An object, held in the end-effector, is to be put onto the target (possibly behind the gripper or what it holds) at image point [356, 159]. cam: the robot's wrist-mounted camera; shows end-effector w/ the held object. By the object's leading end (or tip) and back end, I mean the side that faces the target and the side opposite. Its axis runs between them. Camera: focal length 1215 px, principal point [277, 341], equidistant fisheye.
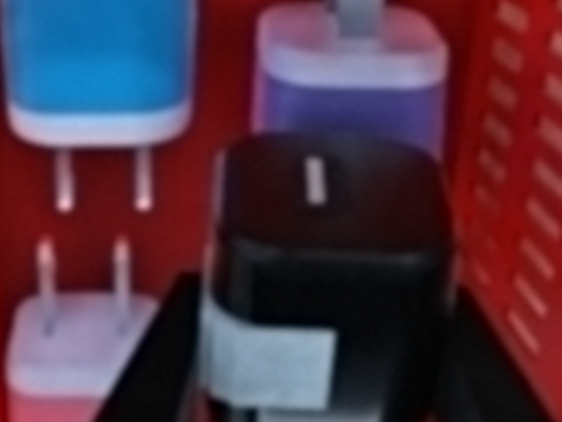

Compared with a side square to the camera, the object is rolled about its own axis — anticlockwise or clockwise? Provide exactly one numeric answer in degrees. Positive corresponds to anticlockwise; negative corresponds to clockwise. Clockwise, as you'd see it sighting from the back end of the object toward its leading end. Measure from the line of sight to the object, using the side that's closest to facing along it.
-8

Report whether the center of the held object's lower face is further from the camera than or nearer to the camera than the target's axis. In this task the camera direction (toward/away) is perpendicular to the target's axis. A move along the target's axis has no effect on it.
Further

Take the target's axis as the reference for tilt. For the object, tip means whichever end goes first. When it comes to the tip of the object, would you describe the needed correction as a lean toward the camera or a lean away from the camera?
Away

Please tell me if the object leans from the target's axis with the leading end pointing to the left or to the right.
Right

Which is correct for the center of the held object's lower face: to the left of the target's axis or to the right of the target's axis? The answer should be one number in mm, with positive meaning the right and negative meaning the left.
-8.4
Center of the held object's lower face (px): [318, 240]
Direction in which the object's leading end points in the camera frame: [-0.01, -0.61, 0.79]
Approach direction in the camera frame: [-0.07, -0.53, 0.84]
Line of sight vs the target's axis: 25°
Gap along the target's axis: 6.5 mm
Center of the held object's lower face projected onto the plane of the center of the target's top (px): [314, 220]
